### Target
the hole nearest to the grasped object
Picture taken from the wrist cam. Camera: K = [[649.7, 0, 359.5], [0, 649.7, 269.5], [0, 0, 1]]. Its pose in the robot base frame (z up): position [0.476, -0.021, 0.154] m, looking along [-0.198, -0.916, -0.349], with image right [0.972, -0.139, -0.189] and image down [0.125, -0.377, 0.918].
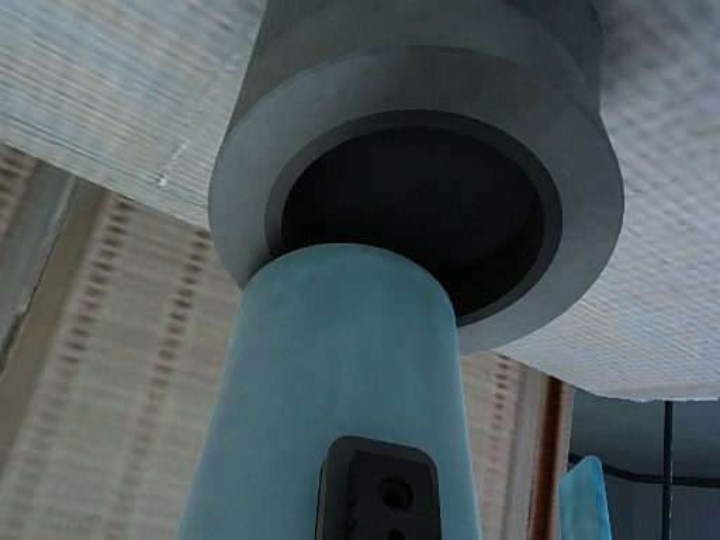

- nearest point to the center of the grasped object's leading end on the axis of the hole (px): [411, 243]
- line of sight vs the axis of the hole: 42°
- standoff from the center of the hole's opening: 2 mm
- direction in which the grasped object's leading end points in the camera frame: [0.04, -0.70, 0.72]
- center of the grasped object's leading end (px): [346, 317]
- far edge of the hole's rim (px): [403, 323]

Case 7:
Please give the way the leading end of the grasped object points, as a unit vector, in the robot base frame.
[-0.19, -0.40, -0.90]

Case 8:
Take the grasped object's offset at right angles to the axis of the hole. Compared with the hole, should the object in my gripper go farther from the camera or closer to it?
It should go closer to the camera.

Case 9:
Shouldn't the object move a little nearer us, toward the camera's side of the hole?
Yes

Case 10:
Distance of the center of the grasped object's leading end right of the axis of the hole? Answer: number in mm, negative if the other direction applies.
-18

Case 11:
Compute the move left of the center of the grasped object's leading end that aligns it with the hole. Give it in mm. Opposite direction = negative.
-18

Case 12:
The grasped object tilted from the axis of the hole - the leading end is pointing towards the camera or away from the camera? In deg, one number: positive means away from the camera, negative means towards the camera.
+1

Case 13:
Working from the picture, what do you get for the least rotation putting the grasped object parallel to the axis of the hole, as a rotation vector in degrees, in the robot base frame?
[1, -1, 0]
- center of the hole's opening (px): [411, 239]
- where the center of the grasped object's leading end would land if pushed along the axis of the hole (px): [347, 312]
